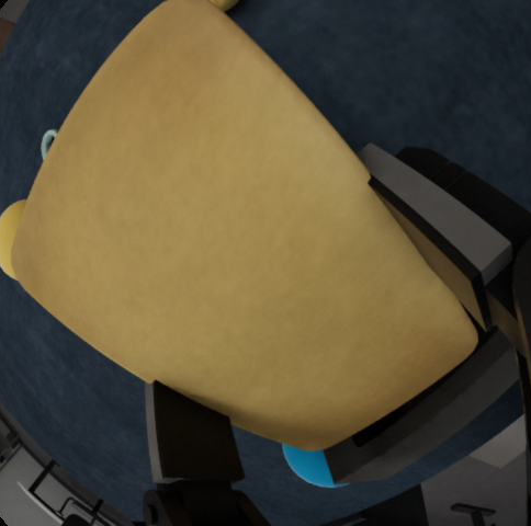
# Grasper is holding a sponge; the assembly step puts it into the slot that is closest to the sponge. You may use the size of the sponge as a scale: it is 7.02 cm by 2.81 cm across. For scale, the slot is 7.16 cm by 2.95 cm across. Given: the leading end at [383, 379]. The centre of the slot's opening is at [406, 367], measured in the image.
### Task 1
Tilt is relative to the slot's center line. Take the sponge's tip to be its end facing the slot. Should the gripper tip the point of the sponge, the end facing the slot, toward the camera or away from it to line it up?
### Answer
Toward the camera
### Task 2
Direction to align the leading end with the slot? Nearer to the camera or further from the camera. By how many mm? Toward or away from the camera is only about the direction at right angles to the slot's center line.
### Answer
2.1 mm nearer
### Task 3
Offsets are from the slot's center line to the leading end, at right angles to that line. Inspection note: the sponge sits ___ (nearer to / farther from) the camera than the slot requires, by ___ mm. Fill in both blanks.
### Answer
Farther from, 2.1 mm
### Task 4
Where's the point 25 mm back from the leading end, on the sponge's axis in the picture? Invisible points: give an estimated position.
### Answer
[339, 350]
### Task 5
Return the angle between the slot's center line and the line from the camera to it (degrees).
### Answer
36.1
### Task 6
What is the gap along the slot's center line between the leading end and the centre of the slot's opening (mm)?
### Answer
8.6
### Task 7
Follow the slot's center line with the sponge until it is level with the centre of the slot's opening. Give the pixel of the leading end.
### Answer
[397, 383]
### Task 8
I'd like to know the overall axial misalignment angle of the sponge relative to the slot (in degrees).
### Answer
12.2
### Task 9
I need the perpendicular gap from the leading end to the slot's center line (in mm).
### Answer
7.0
